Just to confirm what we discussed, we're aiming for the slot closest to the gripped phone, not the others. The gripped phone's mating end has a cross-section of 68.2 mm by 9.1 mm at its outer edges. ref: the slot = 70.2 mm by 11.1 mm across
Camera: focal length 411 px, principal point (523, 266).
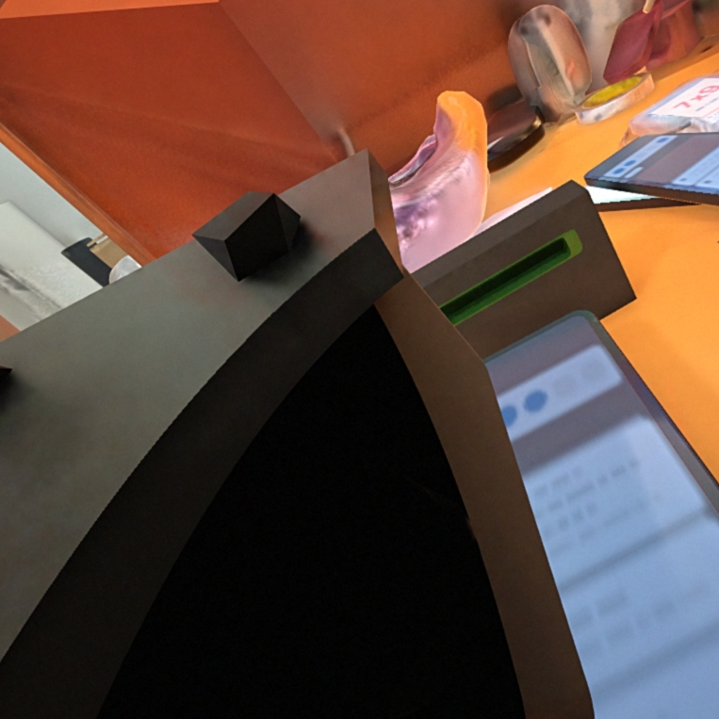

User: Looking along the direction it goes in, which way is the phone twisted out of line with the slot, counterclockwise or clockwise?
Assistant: It's twisted 2° clockwise out of line.

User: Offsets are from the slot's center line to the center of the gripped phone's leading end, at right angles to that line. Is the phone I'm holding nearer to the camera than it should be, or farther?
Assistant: It's farther than it should be.

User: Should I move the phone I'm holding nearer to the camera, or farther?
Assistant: I should move it nearer.
